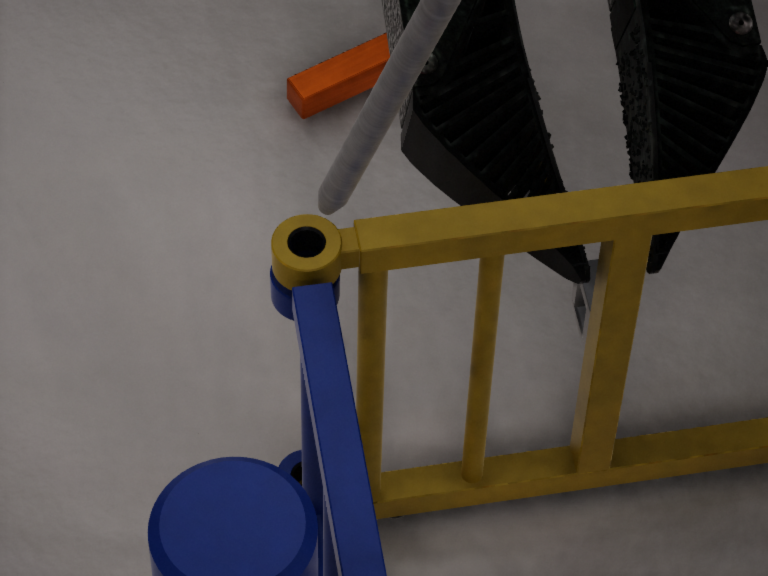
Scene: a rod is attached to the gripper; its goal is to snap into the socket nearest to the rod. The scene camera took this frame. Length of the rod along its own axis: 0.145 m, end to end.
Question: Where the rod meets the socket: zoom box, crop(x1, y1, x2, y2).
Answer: crop(200, 60, 460, 320)
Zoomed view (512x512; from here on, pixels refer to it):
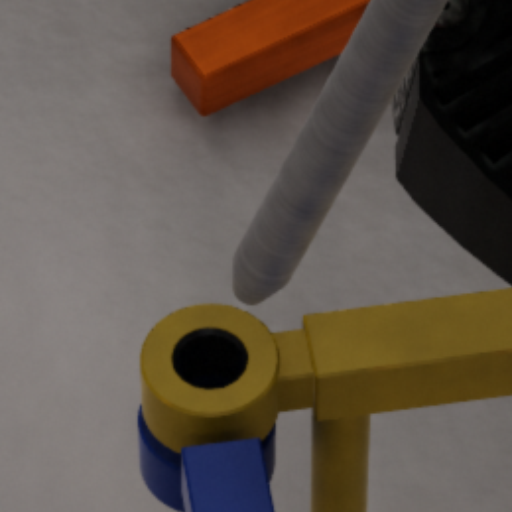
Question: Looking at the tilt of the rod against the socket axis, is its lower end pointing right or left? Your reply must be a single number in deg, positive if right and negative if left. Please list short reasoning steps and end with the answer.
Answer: Lower end at (249, 289)
30 mm back along its center line: (334, 135)
If it were straight, that would be at (249, 96)
The difference has a component of 85.1 px right
At about 10.82 px/mm, that's 85.1 / 10.82 = 7.9 mm
Its upper end leans asin(7.9 / 30) = 15° that way, so its lower end points left
Answer: -15
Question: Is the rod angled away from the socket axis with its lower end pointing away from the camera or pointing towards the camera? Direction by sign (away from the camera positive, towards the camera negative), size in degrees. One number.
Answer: 7
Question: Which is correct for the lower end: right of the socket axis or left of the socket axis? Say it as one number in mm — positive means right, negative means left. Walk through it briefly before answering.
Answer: Lower end at (249, 289), socket at (210, 358)
Gap along the axis ≈ 13.5 mm
Pushed straight in, it lands at (249, 370)
Its miss has a component of 39.2 px right
Scale that way ≈ 10.02 px/mm
Offset = 39.2 / 10.02 = 3.9 mm
Answer: 3.9
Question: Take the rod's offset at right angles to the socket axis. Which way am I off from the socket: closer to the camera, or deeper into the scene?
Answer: Closer to the camera.
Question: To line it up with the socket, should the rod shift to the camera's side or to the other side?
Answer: the other side
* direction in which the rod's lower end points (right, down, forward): [-0.28, 0.45, 0.85]
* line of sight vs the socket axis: 36°
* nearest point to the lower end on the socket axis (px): (209, 277)
